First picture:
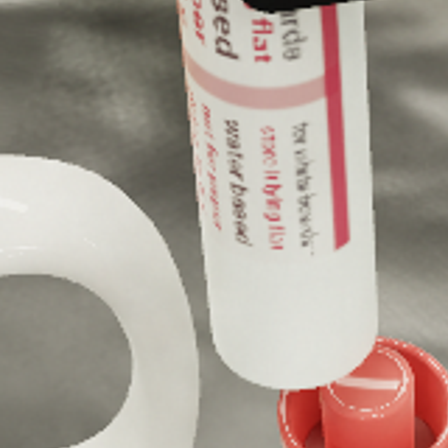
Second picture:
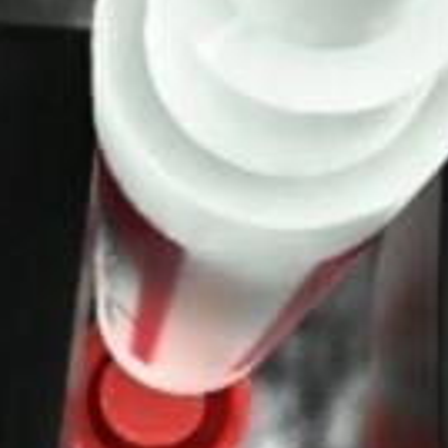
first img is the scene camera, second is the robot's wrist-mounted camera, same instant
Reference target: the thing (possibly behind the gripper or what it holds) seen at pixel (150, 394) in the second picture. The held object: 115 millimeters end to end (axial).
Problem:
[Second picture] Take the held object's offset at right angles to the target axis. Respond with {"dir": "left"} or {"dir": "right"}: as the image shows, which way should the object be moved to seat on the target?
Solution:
{"dir": "left"}

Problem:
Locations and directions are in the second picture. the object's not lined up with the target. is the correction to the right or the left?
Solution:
to the left

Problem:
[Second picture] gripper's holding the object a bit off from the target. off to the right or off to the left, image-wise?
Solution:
to the right

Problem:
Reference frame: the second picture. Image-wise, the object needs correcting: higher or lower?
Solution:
Lower

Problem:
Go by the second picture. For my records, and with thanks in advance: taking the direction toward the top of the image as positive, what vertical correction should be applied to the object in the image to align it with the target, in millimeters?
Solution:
-8.3 mm

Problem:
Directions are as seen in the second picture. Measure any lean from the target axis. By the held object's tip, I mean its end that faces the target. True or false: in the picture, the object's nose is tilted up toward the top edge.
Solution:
False

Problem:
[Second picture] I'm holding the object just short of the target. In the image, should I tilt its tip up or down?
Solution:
Up

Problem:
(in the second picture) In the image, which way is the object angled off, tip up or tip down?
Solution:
Tip down

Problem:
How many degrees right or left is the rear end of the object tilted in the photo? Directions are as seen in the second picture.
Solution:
5° right.

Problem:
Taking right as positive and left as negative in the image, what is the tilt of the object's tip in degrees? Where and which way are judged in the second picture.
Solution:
-5°
